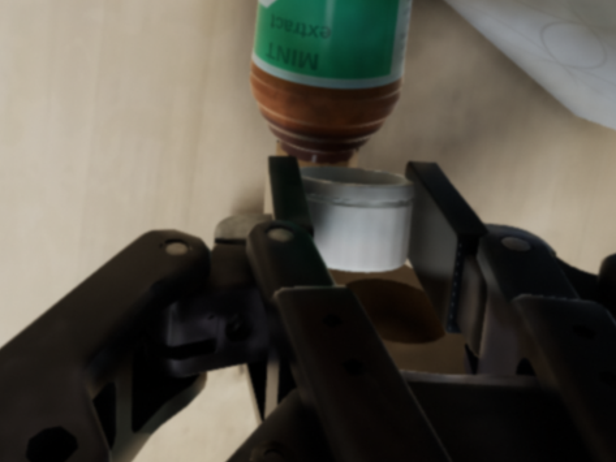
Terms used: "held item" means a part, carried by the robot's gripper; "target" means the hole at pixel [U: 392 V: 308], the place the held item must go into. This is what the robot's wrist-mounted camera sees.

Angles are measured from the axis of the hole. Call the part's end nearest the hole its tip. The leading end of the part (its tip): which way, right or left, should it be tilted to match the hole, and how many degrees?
Left, 4°

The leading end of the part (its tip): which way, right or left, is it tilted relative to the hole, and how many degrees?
Right, 4°

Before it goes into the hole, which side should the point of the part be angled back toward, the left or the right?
It should be angled back toward the left.

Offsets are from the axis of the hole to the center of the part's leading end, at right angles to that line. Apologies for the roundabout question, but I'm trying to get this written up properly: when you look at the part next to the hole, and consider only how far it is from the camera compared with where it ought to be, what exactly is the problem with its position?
It's too close to the camera

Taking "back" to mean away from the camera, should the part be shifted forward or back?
back

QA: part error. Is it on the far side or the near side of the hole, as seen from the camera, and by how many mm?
Near side, 20 mm

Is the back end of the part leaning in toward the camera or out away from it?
away

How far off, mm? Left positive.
12 mm
